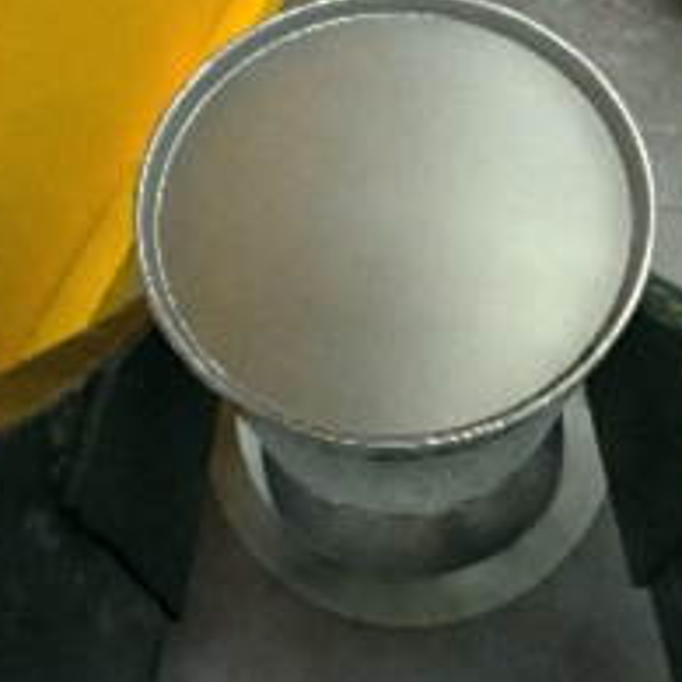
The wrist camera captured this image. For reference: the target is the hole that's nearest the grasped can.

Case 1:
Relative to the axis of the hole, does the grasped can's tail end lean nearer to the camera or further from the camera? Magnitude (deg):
4° nearer
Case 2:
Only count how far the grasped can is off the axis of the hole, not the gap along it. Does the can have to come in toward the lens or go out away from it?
in
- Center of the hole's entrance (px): (408, 379)
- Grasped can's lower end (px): (401, 337)
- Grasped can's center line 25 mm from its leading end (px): (398, 290)
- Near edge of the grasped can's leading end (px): (414, 518)
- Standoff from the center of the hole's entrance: 8.0 mm
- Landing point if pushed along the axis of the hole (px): (402, 352)
